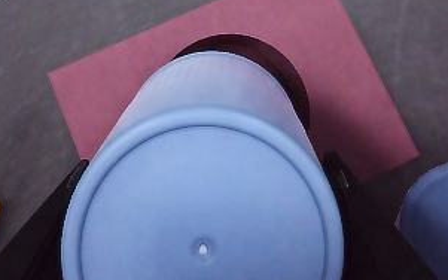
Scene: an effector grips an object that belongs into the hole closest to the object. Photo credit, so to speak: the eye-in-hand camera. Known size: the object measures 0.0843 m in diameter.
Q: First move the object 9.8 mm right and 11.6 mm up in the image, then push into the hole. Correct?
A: Not yet. Tilt the object's rear end 6° up in the image, pivoting on its leading end. Then make that move, and guide it straight in.
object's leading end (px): [212, 138]
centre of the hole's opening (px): [230, 112]
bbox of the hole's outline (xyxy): [150, 34, 309, 196]
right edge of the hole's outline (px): [309, 112]
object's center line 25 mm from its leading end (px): [210, 150]
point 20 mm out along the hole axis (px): [232, 113]
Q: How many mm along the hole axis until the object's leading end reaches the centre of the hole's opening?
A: Unclear from nearly end-on: roughly 8 to 29 mm. A side view would help.
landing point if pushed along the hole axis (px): [212, 134]
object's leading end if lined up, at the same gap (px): [232, 113]
